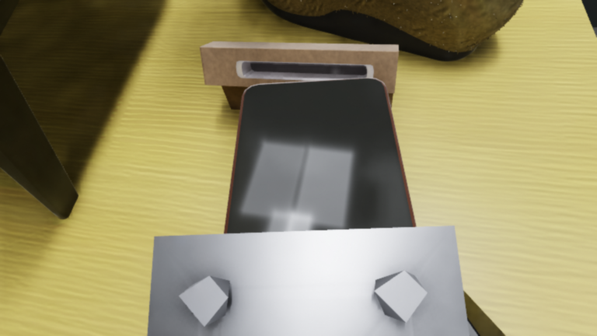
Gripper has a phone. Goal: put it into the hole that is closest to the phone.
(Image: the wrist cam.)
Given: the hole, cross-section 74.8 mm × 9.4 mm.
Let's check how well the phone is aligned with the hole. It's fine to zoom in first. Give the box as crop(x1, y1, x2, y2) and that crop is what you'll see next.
crop(160, 0, 460, 300)
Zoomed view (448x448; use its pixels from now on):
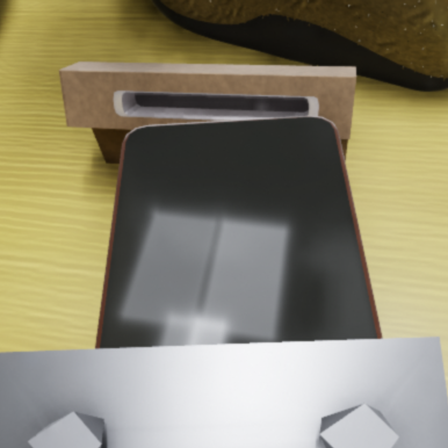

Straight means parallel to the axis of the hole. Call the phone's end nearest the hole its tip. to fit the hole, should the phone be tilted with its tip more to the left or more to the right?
right

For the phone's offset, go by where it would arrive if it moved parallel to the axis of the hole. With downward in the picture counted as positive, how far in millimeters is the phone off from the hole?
+0.7 mm

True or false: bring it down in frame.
False

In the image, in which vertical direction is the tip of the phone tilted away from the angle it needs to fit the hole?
Up

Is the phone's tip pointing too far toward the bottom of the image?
No
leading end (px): (228,127)
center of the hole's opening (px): (212,106)
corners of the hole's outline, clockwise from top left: (121,92), (309,97), (307,122), (123,115)
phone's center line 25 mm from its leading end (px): (230,178)
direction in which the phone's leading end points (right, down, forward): [0.00, -0.80, 0.59]
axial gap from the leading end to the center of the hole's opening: 23.8 mm
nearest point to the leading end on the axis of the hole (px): (197,123)
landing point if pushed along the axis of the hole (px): (240,110)
